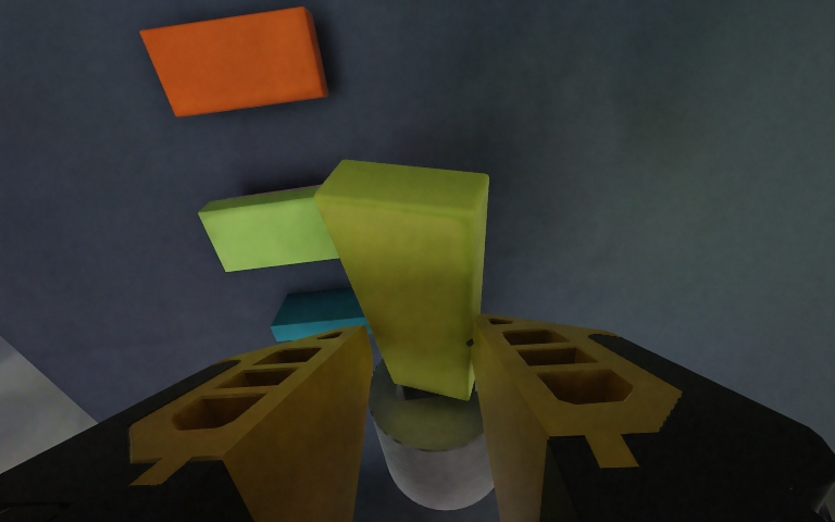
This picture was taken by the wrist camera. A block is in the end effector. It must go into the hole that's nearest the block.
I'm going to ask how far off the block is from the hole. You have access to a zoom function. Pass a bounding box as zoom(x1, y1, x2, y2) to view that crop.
zoom(200, 110, 600, 510)
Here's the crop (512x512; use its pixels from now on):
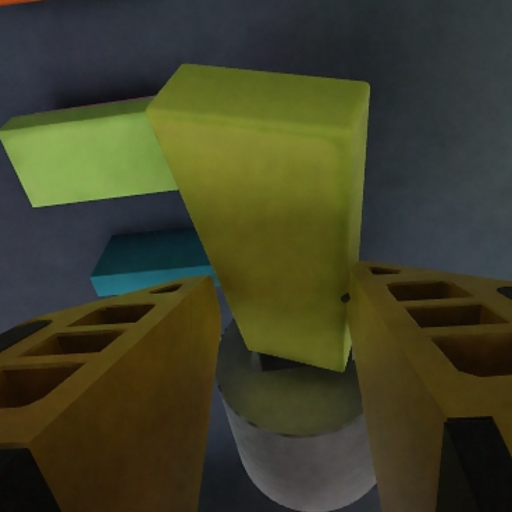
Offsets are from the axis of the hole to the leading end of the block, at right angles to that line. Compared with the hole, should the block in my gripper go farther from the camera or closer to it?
It should go farther from the camera.
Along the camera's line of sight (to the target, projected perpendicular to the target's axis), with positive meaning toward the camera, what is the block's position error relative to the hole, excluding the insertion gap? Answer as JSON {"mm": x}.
{"mm": 4}
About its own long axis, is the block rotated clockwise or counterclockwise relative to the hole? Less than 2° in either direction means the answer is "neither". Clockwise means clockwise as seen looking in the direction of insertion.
Clockwise
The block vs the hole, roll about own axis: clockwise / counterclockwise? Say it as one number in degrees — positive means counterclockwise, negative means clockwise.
-20.3
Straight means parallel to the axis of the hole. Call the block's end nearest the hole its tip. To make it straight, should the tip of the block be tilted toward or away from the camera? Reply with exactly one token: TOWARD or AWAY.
TOWARD
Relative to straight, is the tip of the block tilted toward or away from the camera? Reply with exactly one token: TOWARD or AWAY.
AWAY
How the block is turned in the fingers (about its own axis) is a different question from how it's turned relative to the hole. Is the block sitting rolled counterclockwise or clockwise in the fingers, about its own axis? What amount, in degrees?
Clockwise, 18.8°
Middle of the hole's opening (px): [302, 347]
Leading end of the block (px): [300, 343]
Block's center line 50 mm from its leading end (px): [284, 257]
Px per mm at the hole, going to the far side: 2.5
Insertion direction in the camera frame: [0.13, 0.85, 0.51]
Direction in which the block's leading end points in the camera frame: [0.11, 0.64, 0.76]
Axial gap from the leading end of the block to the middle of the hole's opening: 7 mm
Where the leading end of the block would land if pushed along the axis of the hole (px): [302, 359]
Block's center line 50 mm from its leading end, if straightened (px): [280, 206]
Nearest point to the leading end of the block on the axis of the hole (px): [299, 331]
